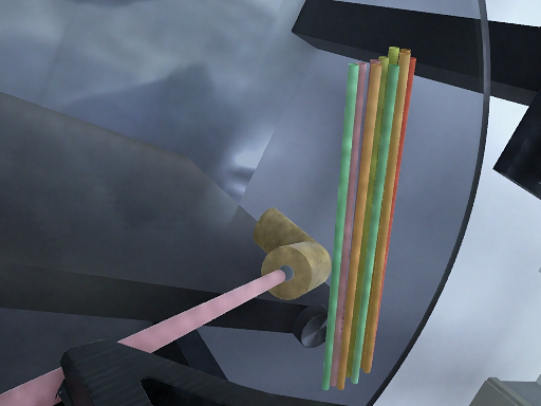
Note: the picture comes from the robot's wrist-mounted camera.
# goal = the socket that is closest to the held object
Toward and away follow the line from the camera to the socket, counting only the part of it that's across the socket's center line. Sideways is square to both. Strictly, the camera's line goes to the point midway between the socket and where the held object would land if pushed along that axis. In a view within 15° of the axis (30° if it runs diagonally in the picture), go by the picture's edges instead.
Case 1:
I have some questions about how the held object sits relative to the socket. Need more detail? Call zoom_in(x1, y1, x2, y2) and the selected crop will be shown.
zoom_in(210, 230, 320, 340)
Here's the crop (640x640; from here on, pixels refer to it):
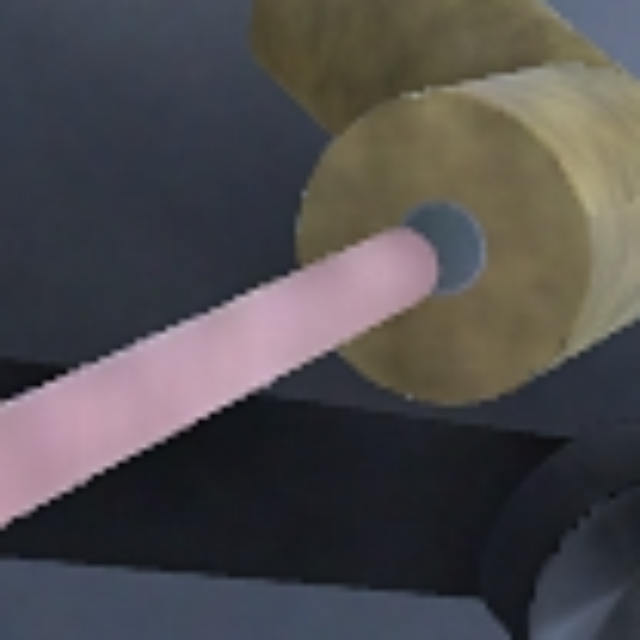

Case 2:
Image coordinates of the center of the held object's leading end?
[402, 266]

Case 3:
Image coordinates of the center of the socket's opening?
[440, 248]

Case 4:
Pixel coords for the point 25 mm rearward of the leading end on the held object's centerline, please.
[281, 326]

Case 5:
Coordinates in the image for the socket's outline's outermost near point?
[478, 233]

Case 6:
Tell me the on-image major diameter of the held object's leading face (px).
77

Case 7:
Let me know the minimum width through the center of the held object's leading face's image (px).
70

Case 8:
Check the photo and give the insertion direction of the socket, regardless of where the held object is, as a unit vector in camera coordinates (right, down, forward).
[0.34, 0.02, 0.94]

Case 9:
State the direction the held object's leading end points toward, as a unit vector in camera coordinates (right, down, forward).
[0.35, -0.02, 0.94]

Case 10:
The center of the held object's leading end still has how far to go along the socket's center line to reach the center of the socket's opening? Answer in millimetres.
1 mm

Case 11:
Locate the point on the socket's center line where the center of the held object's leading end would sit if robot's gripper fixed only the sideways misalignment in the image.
[437, 249]

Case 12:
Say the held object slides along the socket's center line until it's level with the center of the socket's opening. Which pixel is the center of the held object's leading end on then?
[405, 265]

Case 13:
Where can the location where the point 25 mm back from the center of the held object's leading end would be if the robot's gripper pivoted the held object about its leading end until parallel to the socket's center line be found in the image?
[284, 312]

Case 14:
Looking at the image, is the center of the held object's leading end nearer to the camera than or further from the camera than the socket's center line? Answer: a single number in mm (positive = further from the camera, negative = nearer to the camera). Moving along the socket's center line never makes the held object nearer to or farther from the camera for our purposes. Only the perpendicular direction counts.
3

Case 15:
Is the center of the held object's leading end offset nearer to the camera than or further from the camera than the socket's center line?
further

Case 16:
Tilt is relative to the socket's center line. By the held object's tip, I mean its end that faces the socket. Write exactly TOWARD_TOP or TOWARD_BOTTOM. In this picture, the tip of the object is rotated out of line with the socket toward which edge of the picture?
TOWARD_TOP
